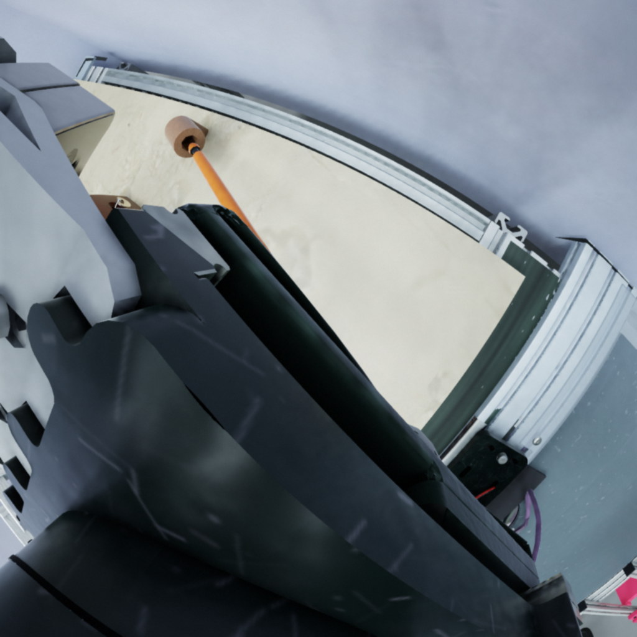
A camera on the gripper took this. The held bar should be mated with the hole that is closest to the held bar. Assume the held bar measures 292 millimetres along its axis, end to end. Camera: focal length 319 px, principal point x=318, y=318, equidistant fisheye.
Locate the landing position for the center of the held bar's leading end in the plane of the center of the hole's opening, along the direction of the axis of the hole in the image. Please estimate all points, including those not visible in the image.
x=190, y=143

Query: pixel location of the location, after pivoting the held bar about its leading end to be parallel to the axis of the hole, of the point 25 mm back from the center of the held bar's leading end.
x=199, y=155

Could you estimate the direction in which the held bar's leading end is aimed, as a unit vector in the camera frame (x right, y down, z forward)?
[-0.52, -0.76, 0.40]

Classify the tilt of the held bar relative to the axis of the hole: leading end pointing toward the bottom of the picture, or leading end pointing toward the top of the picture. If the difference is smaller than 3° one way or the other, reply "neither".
neither

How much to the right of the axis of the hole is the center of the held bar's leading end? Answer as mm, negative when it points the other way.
0

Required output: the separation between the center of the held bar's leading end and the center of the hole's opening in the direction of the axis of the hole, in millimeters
4

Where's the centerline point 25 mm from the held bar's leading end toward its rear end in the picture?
x=198, y=156

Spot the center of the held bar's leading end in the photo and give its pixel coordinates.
x=191, y=144

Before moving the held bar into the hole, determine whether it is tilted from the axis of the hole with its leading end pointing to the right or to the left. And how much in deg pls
3° right

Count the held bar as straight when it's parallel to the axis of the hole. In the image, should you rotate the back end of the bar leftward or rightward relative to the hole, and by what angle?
Rightward, 3°

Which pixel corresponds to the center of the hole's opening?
x=189, y=143

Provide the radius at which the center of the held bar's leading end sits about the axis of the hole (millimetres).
0
